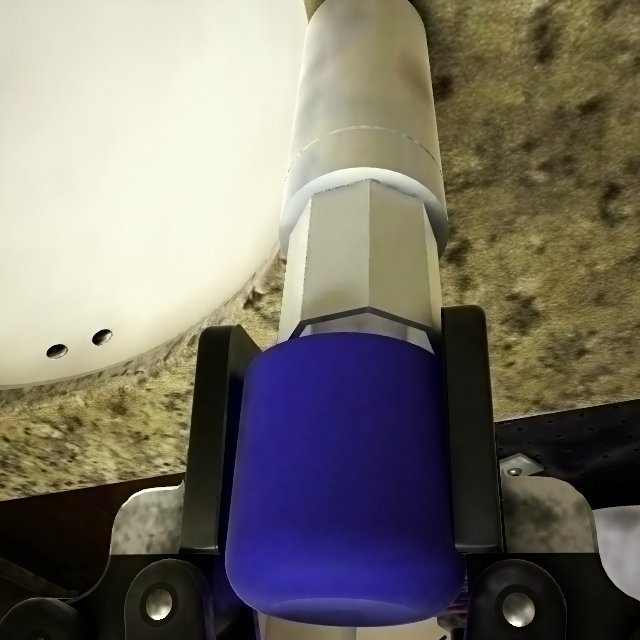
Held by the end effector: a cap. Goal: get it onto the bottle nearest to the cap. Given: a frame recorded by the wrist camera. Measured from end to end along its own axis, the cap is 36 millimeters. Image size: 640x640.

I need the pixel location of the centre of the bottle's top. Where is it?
(361, 364)
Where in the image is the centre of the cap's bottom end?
(348, 388)
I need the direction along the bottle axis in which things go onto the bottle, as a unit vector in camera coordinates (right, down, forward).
[0.06, -0.76, 0.65]
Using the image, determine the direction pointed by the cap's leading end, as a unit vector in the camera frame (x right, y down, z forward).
[0.04, -0.83, 0.56]
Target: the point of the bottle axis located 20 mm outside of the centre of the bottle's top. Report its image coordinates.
(359, 467)
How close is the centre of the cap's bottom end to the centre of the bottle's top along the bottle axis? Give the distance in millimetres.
4.2 mm
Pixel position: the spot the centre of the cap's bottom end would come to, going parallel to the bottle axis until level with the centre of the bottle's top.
(348, 368)
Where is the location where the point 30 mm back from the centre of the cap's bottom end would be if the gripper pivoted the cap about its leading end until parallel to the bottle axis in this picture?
(342, 561)
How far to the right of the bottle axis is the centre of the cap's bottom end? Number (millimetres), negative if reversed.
-2.2
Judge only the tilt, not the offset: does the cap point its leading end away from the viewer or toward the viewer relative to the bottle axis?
Toward
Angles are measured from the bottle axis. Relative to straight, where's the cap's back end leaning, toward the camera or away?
It's leaning away from the camera.
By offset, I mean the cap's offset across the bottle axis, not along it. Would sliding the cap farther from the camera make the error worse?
Yes
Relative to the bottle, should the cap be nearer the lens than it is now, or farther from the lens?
Nearer
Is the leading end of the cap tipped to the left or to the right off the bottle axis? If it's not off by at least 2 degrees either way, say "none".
none
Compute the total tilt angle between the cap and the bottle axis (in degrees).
6 degrees
